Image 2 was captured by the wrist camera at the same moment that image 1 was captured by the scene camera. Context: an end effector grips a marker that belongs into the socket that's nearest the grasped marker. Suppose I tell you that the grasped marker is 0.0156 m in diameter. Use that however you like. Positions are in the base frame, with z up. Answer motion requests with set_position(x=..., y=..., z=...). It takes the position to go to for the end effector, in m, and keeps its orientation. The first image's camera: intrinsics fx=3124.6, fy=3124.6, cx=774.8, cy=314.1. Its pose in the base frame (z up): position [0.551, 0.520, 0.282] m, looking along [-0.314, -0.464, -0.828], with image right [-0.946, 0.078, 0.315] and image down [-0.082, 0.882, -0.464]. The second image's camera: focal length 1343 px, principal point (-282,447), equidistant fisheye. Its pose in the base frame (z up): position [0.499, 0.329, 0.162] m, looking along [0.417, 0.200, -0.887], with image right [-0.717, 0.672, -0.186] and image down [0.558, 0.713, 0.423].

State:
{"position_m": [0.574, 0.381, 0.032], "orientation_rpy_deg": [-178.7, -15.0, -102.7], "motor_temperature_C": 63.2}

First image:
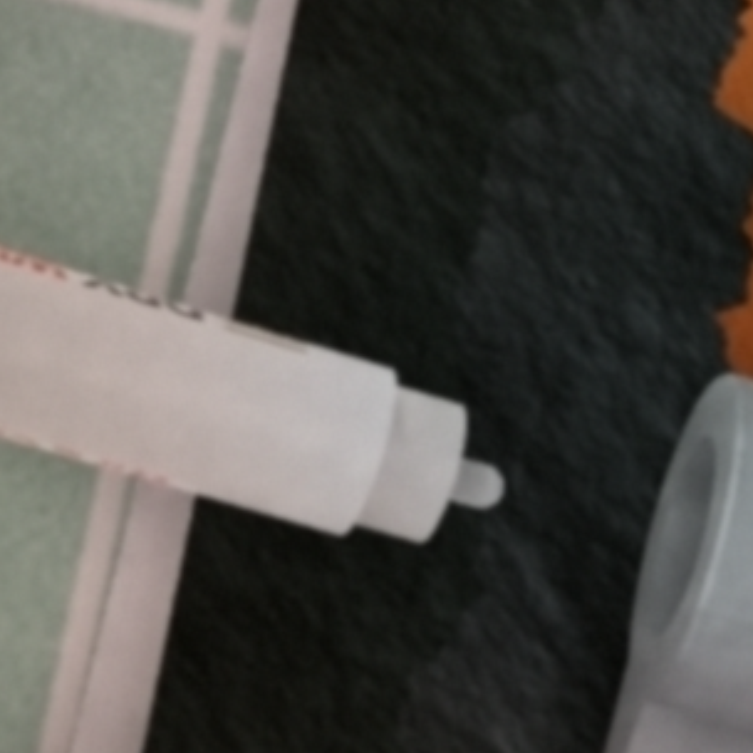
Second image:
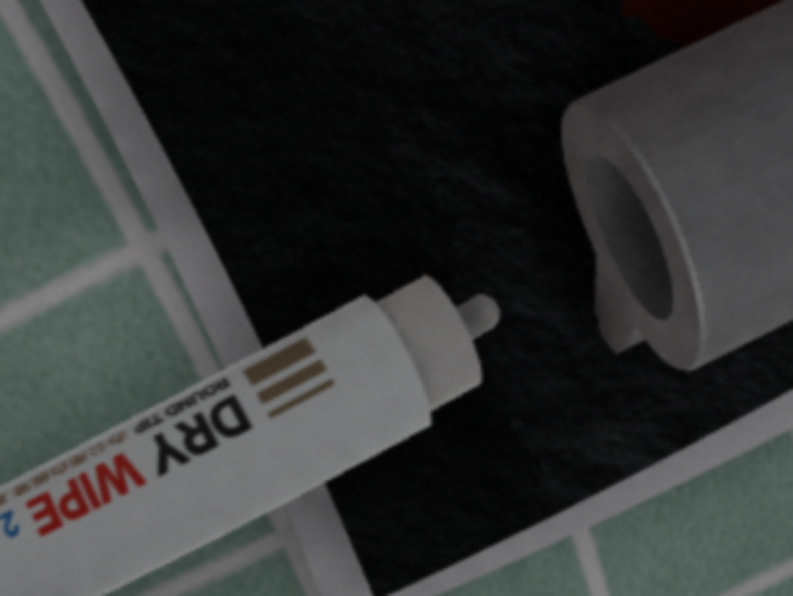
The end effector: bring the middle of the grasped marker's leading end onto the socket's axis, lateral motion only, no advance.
set_position(x=0.574, y=0.381, z=0.032)
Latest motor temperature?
63.2 C
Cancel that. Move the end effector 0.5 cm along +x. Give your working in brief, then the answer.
Now at [0.574, 0.381, 0.032]
Move by [0.005, 0.000, 0.000]
x: 0.574 + 0.005 = 0.579
y: 0.381 + 0.000 = 0.381
z: 0.032 + 0.000 = 0.032
Answer: set_position(x=0.579, y=0.381, z=0.032)
